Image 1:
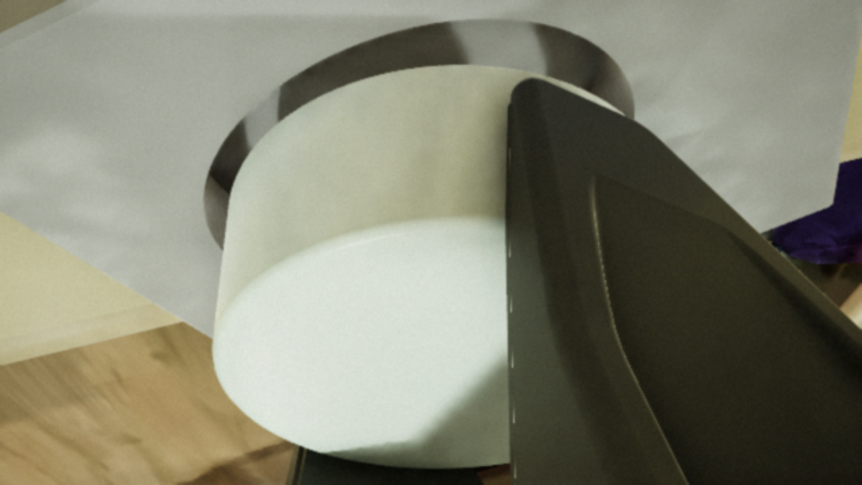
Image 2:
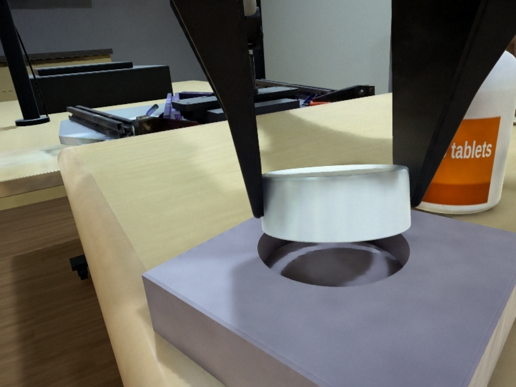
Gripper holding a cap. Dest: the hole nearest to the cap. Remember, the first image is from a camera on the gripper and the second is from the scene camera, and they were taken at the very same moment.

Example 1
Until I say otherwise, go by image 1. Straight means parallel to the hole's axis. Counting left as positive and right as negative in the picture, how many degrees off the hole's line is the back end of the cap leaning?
11°
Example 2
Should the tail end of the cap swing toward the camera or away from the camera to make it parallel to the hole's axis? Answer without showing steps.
away
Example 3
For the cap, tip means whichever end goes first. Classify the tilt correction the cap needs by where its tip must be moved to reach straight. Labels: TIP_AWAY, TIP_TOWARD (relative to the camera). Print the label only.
TIP_TOWARD
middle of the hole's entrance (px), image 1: (426, 182)
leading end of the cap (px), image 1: (448, 228)
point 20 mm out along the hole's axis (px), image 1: (478, 348)
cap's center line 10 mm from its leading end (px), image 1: (453, 309)
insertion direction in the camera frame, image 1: [-0.25, -0.83, 0.49]
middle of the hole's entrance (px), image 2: (330, 243)
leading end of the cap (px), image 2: (333, 224)
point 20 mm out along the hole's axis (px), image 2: (330, 183)
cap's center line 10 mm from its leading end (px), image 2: (332, 192)
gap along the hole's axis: 7 mm
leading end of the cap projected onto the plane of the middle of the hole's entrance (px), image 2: (333, 243)
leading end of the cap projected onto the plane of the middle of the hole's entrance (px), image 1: (432, 178)
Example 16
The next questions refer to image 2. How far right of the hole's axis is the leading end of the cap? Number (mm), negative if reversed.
1
